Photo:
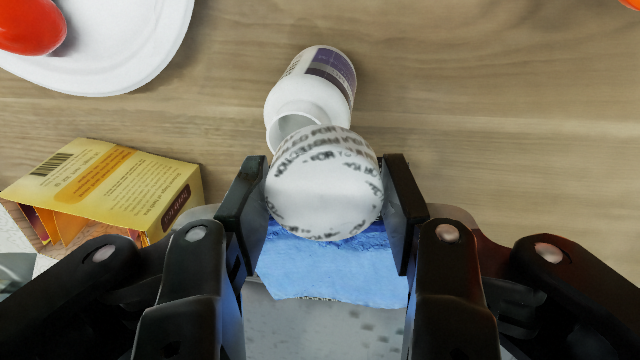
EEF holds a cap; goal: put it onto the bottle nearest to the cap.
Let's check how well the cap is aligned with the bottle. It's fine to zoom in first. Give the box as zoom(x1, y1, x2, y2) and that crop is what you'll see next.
zoom(240, 0, 530, 290)
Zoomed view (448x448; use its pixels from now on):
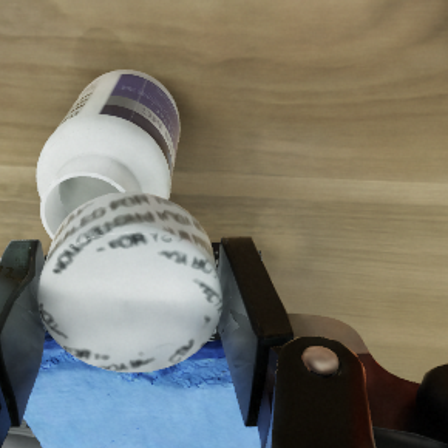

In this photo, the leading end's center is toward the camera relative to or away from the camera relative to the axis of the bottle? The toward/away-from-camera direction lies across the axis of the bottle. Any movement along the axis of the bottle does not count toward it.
Toward

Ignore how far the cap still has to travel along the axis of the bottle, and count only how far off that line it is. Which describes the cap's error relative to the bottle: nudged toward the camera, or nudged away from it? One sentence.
It's nudged toward the camera.

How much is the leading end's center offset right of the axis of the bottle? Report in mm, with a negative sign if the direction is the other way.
+14.7

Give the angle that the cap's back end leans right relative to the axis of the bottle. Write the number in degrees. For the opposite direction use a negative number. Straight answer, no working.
+7

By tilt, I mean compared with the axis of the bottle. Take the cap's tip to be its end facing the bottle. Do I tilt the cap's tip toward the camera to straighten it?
Yes.

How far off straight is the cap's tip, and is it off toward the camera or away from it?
3°, away from the camera
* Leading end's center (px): (132, 262)
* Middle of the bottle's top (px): (88, 218)
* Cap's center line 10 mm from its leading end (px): (131, 289)
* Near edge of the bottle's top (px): (101, 175)
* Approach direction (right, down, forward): [0.16, -0.61, 0.78]
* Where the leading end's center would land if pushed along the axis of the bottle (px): (149, 194)
